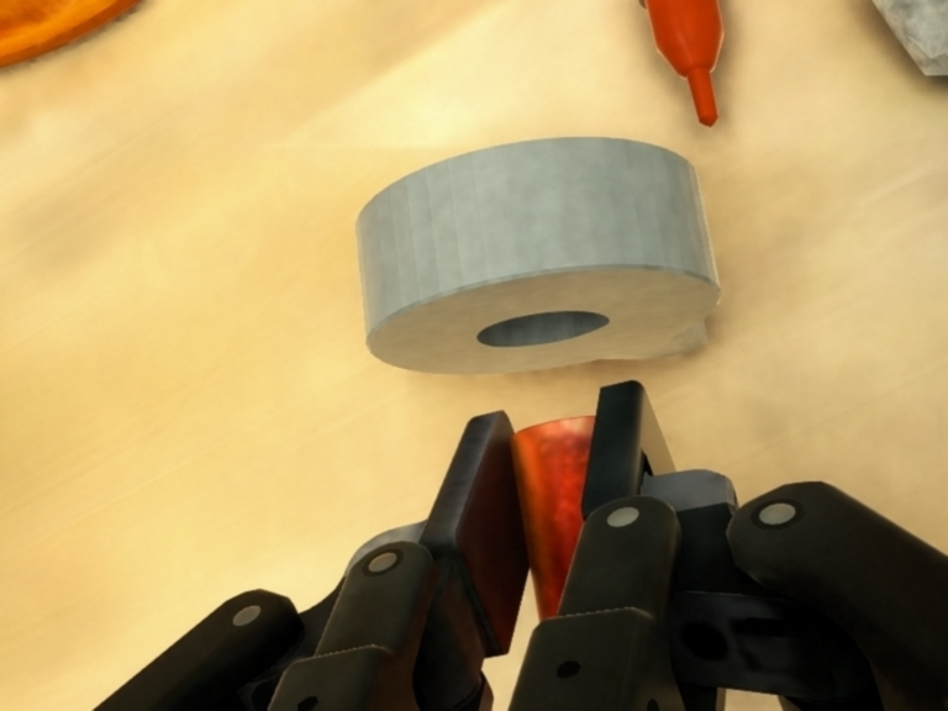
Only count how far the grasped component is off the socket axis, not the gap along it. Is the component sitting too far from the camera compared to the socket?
No
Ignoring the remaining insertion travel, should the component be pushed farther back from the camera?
Yes.
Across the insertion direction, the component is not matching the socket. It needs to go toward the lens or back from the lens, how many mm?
Back from the lens, 13.2 mm.
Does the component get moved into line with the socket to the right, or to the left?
left
